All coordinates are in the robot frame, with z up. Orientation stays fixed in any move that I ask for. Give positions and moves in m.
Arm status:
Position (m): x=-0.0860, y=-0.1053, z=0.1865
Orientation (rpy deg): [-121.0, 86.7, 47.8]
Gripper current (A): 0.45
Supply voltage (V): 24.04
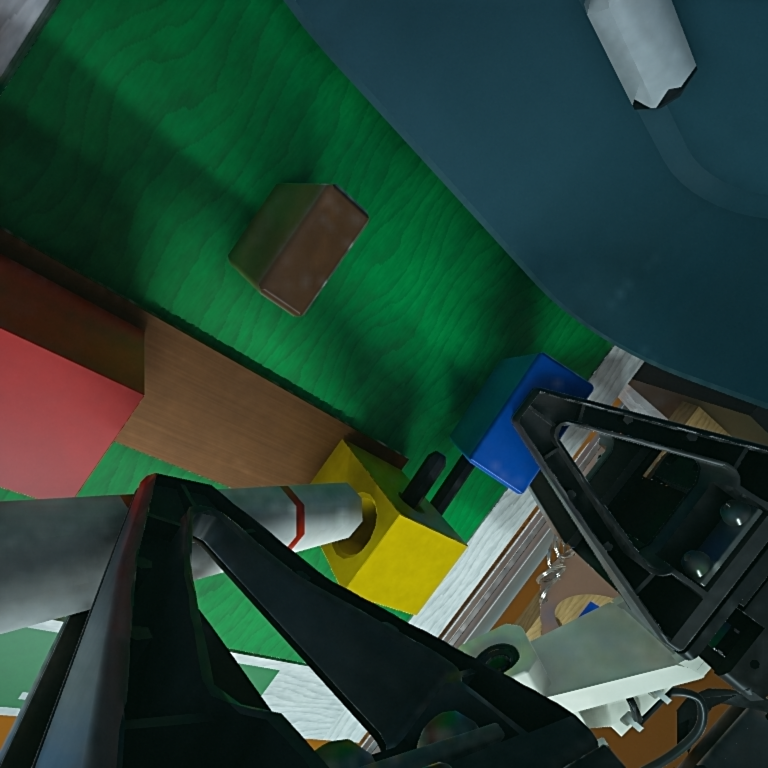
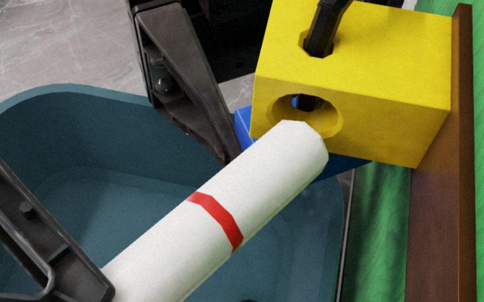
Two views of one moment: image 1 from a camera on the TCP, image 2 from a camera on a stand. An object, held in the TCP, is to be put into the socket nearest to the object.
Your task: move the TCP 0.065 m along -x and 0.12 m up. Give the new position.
x=-0.1510, y=-0.1053, z=0.3065

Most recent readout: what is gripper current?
0.45 A
